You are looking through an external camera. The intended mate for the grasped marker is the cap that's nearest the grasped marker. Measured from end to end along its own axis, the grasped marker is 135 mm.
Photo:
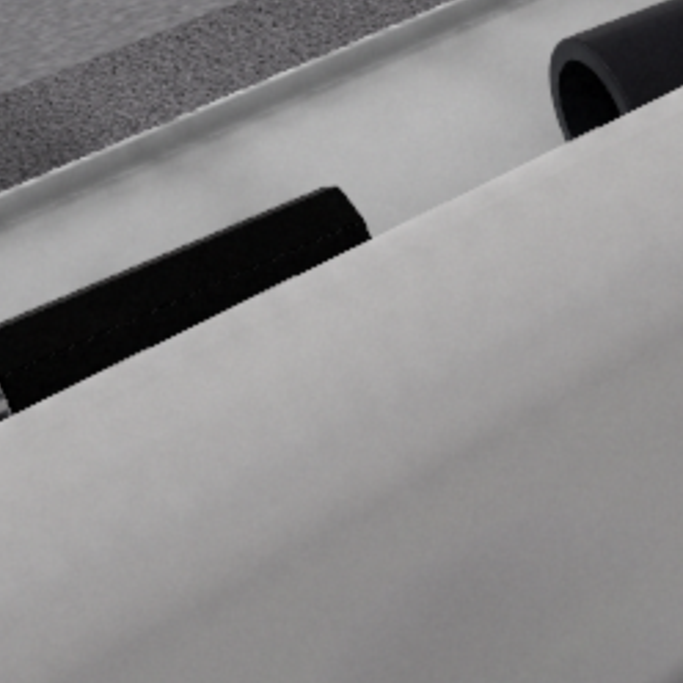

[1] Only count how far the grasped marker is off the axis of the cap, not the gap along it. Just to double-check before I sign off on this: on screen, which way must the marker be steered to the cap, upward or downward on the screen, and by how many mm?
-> Upward, 2 mm
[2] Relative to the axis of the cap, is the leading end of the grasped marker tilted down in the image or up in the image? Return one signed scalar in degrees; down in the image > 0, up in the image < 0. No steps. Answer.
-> -0.5
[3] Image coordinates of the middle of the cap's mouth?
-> (597, 123)
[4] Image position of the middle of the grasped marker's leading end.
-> (353, 243)
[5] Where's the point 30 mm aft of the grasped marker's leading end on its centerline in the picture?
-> (77, 365)
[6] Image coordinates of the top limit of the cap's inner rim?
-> (570, 59)
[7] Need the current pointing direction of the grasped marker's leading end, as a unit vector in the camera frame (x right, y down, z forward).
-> [0.81, -0.37, 0.46]
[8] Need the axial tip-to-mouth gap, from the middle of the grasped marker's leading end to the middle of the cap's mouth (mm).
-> 30 mm
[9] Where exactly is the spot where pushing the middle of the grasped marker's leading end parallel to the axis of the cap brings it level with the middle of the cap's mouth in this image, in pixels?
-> (600, 137)
